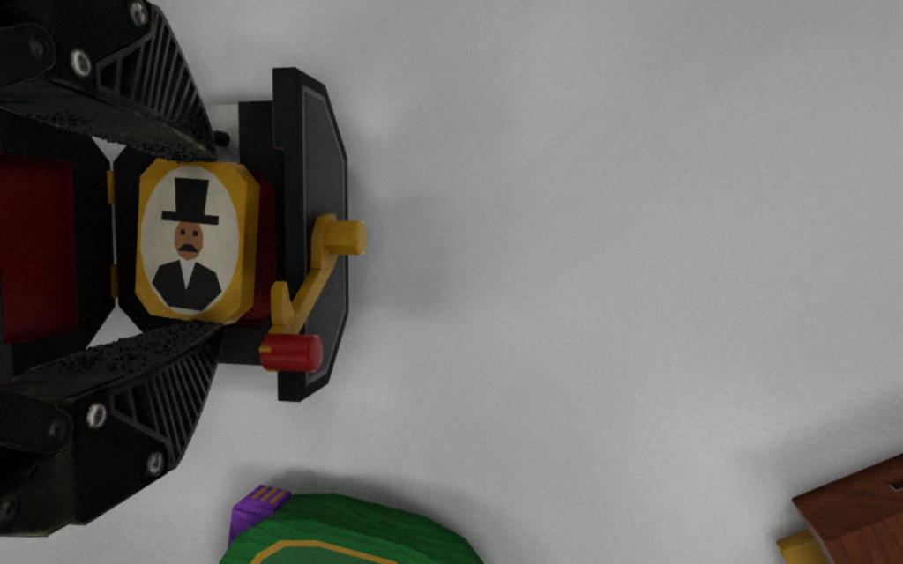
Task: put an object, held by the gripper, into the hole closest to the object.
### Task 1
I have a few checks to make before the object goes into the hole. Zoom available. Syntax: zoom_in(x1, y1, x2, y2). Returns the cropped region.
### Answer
zoom_in(60, 120, 370, 430)
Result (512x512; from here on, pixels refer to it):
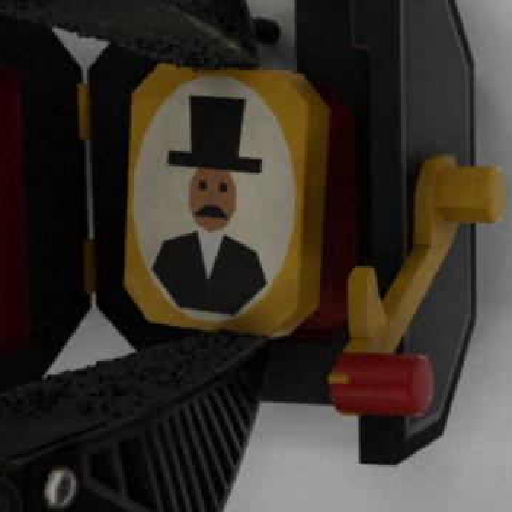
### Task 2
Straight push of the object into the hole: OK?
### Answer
No. Swing the object's tail end 4 degrees toward the viewer, pivoting on its leading end. Turn it 5 degrees anticlockwise, as seen from its tail end. Move the object 2.4 mm toward the bottom of the picture. Then guide it straight in.
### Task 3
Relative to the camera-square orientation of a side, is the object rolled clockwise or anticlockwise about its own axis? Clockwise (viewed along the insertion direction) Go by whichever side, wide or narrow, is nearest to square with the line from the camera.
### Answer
clockwise
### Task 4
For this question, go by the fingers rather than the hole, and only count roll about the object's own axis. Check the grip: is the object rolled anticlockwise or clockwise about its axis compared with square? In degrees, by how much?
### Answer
clockwise, 6 degrees
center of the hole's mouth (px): (260, 211)
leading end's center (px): (237, 199)
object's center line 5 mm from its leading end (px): (219, 199)
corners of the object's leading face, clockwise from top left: (158, 65), (333, 76), (318, 338), (147, 314)
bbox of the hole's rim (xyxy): [166, 80, 356, 341]
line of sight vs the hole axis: 32 degrees
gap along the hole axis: 8.2 mm
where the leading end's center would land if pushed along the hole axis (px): (261, 199)
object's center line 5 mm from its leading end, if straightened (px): (221, 200)
